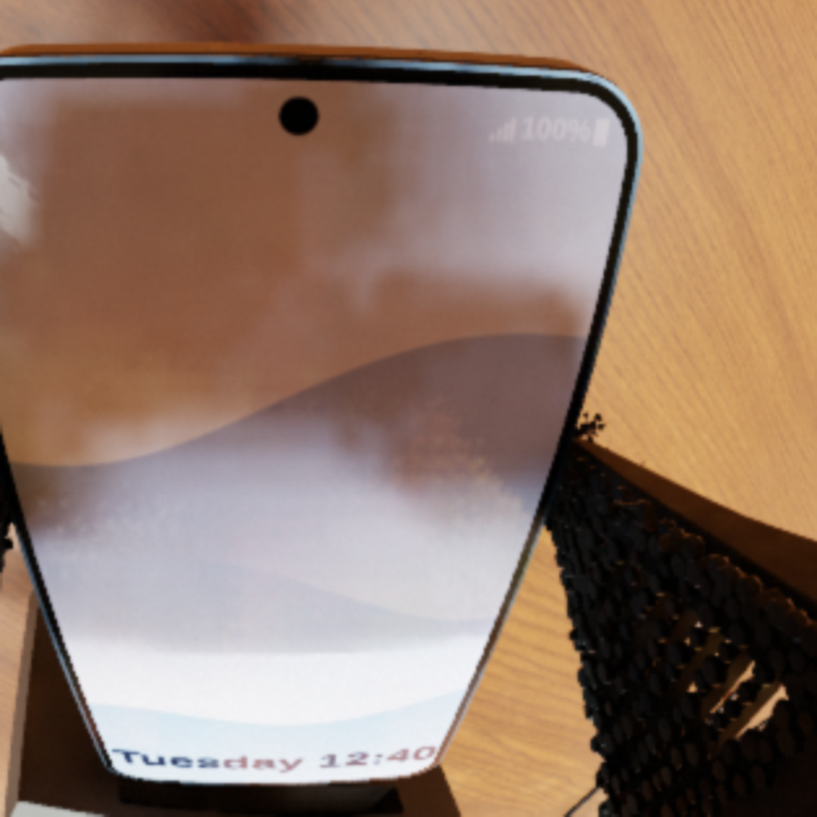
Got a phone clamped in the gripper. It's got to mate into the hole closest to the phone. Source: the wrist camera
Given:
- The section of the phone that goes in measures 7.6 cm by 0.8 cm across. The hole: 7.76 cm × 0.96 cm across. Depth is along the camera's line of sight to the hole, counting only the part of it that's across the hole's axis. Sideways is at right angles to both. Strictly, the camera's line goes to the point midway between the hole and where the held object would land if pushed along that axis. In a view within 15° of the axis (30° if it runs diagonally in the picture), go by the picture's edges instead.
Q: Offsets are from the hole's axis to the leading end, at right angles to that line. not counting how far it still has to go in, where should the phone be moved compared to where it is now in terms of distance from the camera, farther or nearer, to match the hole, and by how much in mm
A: farther, 4 mm
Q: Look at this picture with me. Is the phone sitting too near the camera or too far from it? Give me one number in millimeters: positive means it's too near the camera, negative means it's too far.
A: +4 mm
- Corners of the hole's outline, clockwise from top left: (117, 769), (395, 785), (405, 813), (118, 802)
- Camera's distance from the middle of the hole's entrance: 19.6 cm
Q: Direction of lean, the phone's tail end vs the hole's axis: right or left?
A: Left
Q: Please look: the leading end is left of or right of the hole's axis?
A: Left
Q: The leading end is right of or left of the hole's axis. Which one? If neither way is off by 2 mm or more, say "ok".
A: Left
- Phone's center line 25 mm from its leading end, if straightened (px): (319, 721)
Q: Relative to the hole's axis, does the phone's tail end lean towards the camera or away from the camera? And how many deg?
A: 20° towards
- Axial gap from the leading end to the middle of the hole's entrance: 1.5 cm
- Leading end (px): (272, 771)
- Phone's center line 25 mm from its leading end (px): (274, 730)
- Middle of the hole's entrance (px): (270, 800)
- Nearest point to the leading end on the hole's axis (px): (295, 775)
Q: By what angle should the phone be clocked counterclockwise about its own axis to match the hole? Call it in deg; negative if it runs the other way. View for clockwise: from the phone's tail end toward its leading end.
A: 7
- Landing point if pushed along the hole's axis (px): (248, 796)
